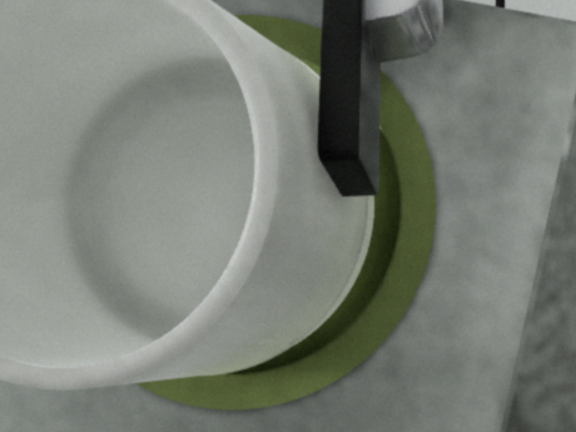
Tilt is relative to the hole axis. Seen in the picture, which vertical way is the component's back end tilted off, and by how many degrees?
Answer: Down, 6°
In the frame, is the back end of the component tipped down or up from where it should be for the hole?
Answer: down
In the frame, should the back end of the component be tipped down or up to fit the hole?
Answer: up
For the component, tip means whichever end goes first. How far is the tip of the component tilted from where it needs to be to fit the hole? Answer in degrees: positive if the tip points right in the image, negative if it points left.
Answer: +4°
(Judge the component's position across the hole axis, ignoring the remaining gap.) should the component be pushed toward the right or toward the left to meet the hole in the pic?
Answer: toward the right
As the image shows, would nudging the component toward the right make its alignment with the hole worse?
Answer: No
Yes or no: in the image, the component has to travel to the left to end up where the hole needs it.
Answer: No
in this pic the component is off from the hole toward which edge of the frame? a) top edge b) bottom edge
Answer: b
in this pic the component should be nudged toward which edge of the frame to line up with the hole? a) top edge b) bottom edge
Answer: a
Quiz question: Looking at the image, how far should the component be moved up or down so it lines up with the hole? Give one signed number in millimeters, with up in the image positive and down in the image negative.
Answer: +1 mm
